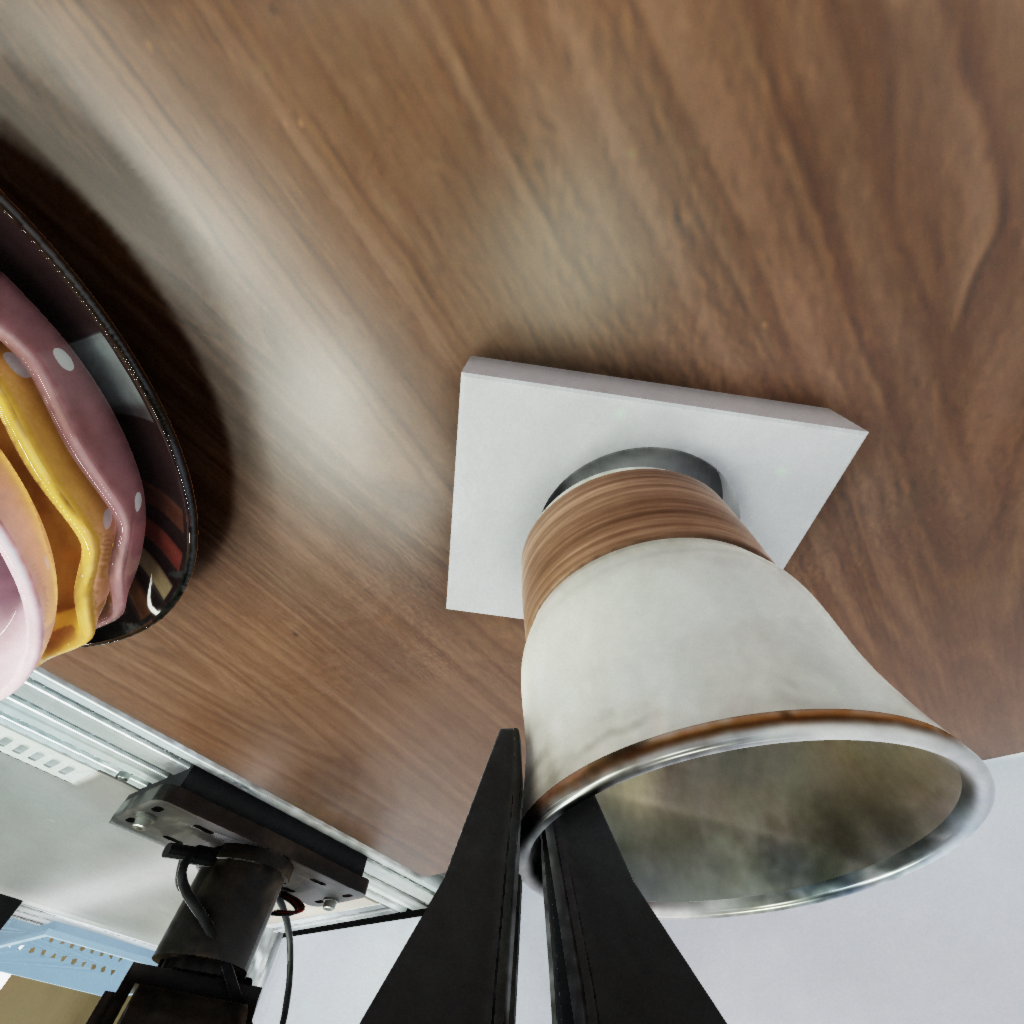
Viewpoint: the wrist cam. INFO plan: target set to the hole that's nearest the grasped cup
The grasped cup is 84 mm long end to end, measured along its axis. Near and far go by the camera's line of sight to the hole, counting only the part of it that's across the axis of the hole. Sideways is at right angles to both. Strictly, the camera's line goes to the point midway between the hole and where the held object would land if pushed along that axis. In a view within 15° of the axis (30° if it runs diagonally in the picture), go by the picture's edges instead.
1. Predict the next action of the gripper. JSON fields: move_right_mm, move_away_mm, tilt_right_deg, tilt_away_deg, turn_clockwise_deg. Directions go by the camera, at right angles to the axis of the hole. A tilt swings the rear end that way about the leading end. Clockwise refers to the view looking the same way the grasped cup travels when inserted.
{"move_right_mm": 5.7, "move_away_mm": 5.7, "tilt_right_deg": -4, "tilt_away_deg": -3, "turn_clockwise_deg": 0}
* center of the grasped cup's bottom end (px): [621, 550]
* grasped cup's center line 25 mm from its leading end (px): [642, 604]
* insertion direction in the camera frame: [0.06, -0.54, 0.84]
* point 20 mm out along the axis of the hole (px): [647, 574]
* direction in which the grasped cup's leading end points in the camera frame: [-0.03, -0.55, 0.83]
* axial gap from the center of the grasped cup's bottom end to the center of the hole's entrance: 11.7 mm
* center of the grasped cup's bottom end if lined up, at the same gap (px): [642, 558]
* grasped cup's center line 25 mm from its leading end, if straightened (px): [635, 603]
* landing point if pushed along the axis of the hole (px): [616, 530]
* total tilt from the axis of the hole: 5°
